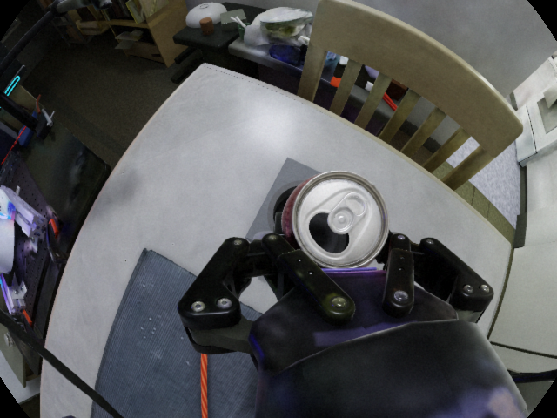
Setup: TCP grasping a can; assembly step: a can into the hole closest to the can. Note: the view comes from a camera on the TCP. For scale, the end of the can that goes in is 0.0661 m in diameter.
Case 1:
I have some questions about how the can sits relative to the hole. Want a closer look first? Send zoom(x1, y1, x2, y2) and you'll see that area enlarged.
zoom(240, 160, 420, 340)
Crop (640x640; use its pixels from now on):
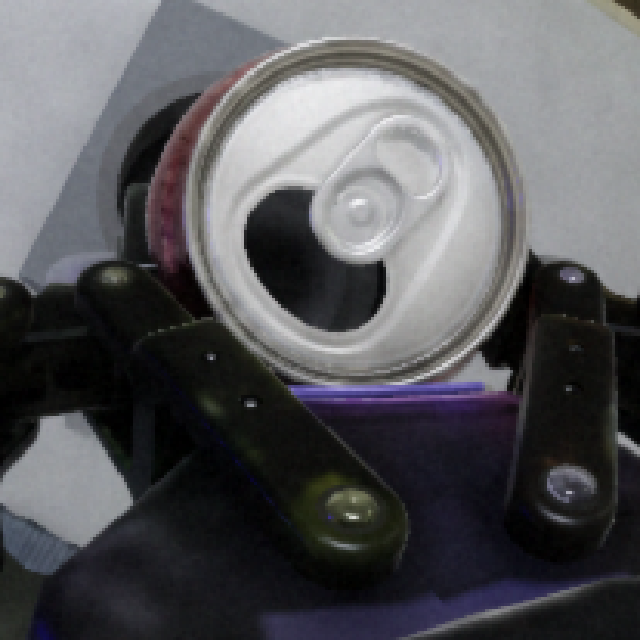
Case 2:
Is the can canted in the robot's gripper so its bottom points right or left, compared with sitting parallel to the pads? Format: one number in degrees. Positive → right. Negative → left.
0
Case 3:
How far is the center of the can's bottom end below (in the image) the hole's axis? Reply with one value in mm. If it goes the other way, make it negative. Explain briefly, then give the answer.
Bottom at (267, 274), hole at (226, 194)
Gap along the axis ≈ 3.2 mm
Pushed straight in, it lands at (265, 275)
Its miss has a component of 81.3 px toward the bottom of the picture
Scale that way ≈ 3.27 px/mm
Offset = 81.3 / 3.27 = 24.9 mm
Final answer: 24.9
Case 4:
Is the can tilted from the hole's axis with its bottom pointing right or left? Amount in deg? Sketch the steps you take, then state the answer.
Bottom at (267, 274)
50 mm back along its center line: (294, 258)
If it were straight, that would be at (307, 251)
The difference has a component of 13.2 px left
At about 4.09 px/mm, that's 13.2 / 4.09 = 3.2 mm
Its rear end leans asin(3.2 / 50) = 4° that way, so its bottom points right
Final answer: right, 4°
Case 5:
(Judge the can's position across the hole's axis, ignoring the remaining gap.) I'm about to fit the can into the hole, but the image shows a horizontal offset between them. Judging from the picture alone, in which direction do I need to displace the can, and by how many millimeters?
Left, 11.3 mm.
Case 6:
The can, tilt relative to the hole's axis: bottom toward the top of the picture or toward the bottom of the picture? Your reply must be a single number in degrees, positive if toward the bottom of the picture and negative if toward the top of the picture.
-2
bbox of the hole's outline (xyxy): [117, 90, 332, 304]
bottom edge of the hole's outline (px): (229, 305)
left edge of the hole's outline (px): (117, 194)
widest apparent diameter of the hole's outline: 218 px
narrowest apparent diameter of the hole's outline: 210 px
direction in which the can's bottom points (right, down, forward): [0.04, 0.20, 0.98]
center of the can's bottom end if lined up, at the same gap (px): (228, 192)
